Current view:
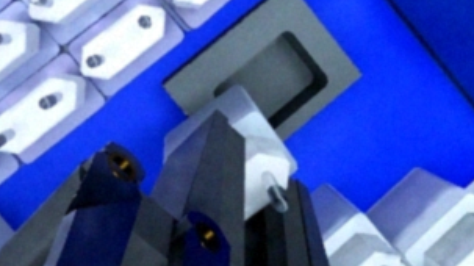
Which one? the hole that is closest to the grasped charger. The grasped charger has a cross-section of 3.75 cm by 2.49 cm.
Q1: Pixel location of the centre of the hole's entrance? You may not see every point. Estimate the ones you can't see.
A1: (271, 86)
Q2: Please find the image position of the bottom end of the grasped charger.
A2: (218, 133)
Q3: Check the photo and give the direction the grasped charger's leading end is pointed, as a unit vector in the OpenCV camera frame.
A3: [-0.07, -0.13, 0.99]
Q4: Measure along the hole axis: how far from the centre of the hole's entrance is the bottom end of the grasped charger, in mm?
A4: Unclear when looking along the axis: about 0 to 12 mm. A side view would settle it.
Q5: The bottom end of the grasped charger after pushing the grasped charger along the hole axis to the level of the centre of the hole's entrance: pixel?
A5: (217, 132)
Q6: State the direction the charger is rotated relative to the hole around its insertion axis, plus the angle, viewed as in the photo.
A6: clockwise, 3°
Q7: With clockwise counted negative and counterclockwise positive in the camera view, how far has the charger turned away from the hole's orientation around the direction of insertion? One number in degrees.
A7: -3°
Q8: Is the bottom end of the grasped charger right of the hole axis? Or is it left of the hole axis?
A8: left
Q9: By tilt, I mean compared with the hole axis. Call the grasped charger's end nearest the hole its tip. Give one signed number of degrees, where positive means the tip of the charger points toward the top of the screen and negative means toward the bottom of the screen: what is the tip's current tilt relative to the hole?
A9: 7
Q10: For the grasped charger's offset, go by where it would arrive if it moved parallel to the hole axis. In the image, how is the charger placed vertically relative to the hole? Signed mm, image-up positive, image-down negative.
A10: -18 mm
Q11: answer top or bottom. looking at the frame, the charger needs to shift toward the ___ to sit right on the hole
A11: top
